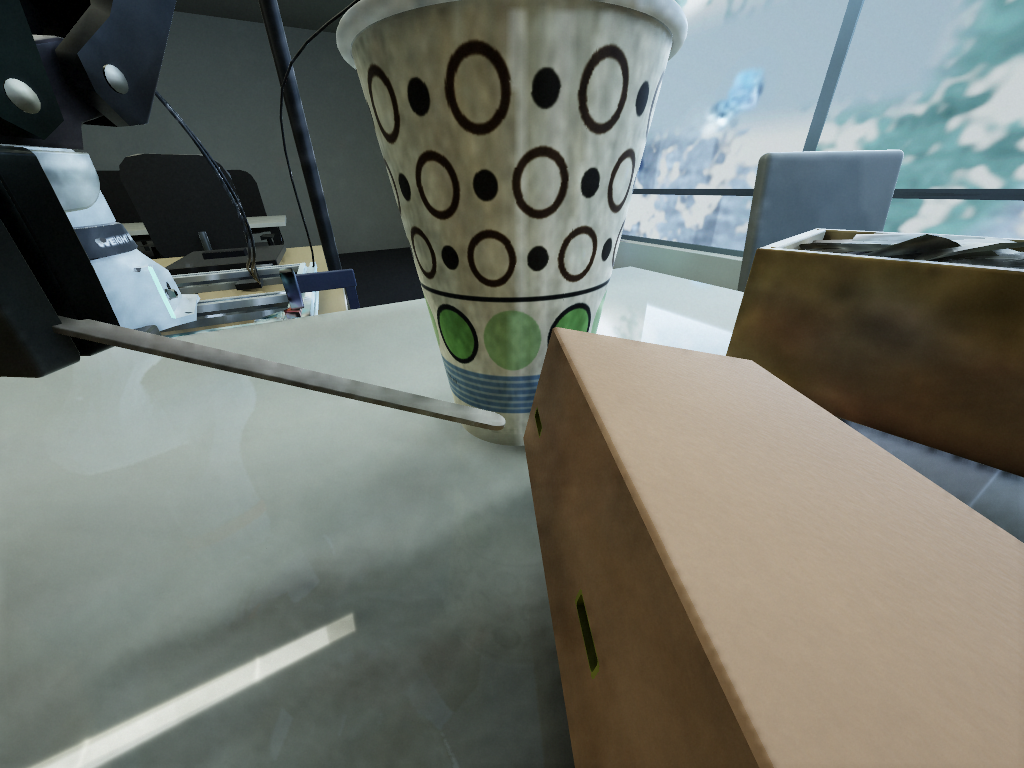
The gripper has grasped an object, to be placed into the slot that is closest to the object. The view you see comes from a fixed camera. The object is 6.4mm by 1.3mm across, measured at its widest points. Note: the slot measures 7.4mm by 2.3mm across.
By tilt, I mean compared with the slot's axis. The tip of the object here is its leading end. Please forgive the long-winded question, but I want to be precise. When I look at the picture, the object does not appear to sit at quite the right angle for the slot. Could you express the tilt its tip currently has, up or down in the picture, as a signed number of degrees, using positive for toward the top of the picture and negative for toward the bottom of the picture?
-6°
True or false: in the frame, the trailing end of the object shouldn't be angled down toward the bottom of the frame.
False
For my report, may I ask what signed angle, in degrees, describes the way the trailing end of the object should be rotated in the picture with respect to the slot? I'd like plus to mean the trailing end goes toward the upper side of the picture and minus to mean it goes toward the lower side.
-6°
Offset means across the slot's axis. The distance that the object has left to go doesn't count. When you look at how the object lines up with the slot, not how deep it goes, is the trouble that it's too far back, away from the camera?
Yes
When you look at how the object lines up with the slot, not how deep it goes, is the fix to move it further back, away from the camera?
No
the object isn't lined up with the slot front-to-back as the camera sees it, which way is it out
back, away from the camera
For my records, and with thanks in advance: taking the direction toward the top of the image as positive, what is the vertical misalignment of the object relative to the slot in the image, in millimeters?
-1.4 mm
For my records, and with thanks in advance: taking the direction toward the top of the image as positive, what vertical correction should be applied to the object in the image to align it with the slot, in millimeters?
+1.4 mm
